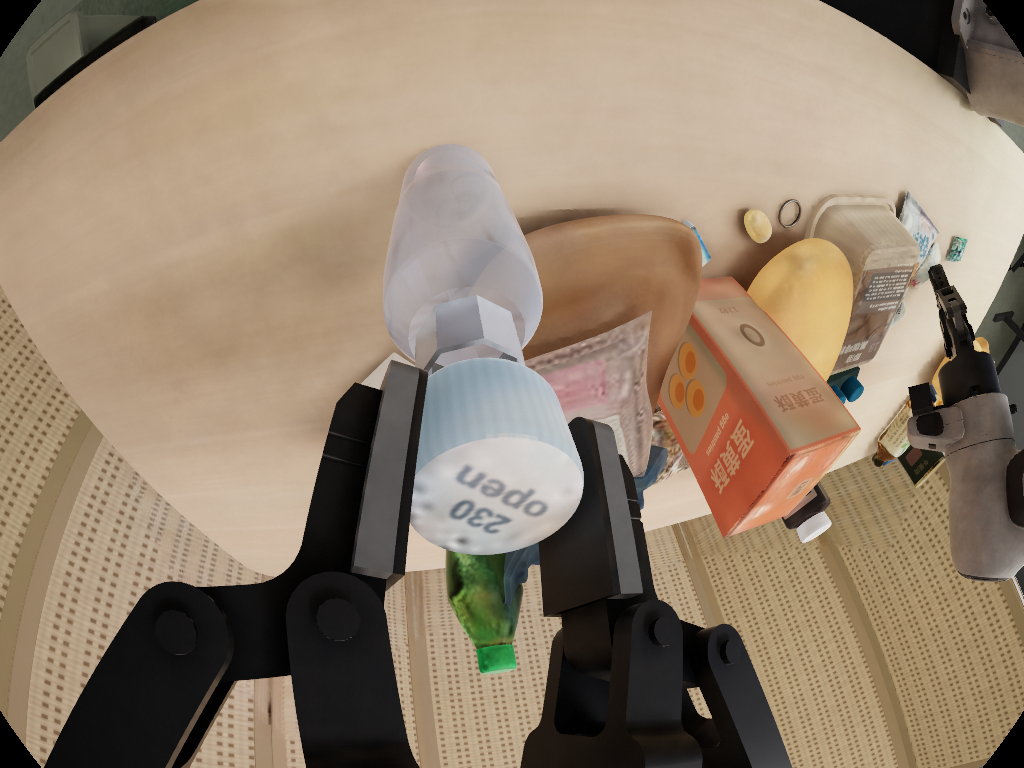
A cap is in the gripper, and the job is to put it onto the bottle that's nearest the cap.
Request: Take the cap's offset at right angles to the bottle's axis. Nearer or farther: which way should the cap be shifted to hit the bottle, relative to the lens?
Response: Farther
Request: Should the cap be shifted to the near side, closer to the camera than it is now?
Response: No
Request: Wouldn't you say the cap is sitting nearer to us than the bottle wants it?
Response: Yes
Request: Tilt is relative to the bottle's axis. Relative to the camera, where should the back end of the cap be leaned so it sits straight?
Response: Away from the camera
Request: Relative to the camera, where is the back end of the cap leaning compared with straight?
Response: Toward the camera
